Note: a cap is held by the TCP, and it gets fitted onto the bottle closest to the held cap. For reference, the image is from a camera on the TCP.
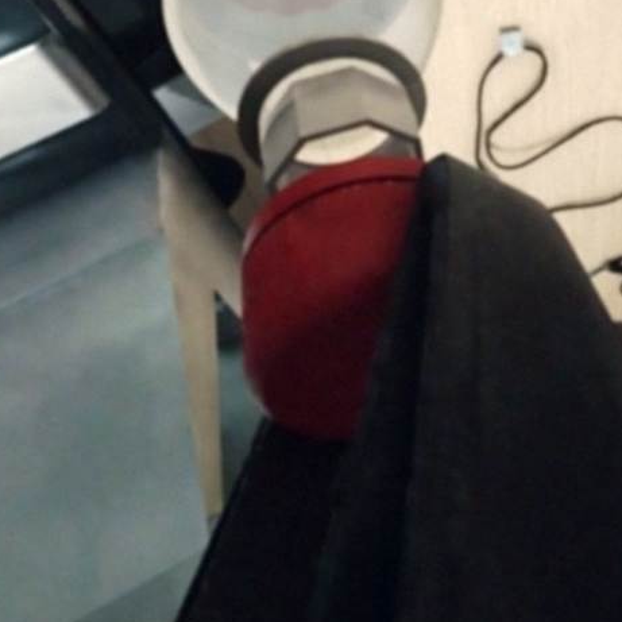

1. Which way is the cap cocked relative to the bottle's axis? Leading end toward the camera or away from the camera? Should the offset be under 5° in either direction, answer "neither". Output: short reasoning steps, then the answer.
Leading end at (366, 245)
10 mm back along its center line: (379, 314)
If it were straight, that would be at (383, 315)
The difference has a component of 1.8 px toward the camera
At about 4.78 px/mm, that's 1.8 / 4.78 = 0.4 mm
Its back end leans asin(0.4 / 10) = 2° that way, so its leading end points away from the camera
Answer: neither
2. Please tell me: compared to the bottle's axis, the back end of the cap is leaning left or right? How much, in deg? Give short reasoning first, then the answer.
Leading end at (366, 245)
10 mm back along its center line: (379, 314)
If it were straight, that would be at (383, 315)
The difference has a component of 3.7 px left
At about 8.76 px/mm, that's 3.7 / 8.76 = 0.4 mm
Its back end leans asin(0.4 / 10) = 2° that way, so its leading end points right
Answer: left, 2°
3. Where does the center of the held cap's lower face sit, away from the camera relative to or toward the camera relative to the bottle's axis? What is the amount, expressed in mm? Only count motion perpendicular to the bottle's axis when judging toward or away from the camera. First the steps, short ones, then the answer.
Leading end at (366, 245), bottle at (352, 183)
Gap along the axis ≈ 14.6 mm
Pushed straight on, it lands at (347, 166)
Its miss has a component of 17.8 px toward the camera
Scale that way ≈ 4.62 px/mm
Offset = 17.8 / 4.62 = 3.9 mm
Answer: toward, 3.9 mm
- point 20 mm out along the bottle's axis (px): (379, 298)
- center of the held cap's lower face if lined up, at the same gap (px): (371, 263)
